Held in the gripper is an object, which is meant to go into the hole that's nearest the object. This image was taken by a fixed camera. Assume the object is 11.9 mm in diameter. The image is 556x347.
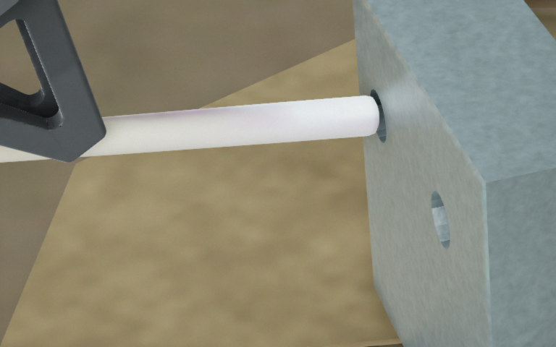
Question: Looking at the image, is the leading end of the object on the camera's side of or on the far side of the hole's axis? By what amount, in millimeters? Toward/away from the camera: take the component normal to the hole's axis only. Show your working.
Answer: Leading end at (374, 115), hole at (378, 116)
Gap along the axis ≈ 1.4 mm
Pushed straight in, it lands at (379, 114)
Its miss has a component of 1.3 px towards the camera
Scale that way ≈ 0.73 px/mm
Offset = 1.3 / 0.73 = 1.8 mm
Answer: Camera's side, 1.8 mm
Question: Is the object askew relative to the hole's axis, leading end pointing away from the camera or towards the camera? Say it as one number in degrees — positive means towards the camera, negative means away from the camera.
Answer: -6
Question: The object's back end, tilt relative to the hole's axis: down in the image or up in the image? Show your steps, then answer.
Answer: Leading end at (374, 115)
50 mm back along its center line: (210, 128)
If it were straight, that would be at (210, 148)
The difference has a component of 20.3 px up in the image
At about 3.45 px/mm, that's 20.3 / 3.45 = 5.9 mm
Its back end leans asin(5.9 / 50) = 7° that way, so its leading end points down in the image
Answer: Up
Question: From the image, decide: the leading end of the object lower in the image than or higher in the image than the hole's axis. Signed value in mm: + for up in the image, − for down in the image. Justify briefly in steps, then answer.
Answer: Leading end at (374, 115), hole at (378, 116)
Gap along the axis ≈ 1.4 mm
Pushed straight in, it lands at (379, 114)
Its miss has a component of 1.6 px up in the image
Scale that way ≈ 3.38 px/mm
Offset = 1.6 / 3.38 = 0.5 mm
Answer: 0.5
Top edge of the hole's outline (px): (372, 88)
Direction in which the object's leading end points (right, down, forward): [0.96, -0.08, 0.27]
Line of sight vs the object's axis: 71°
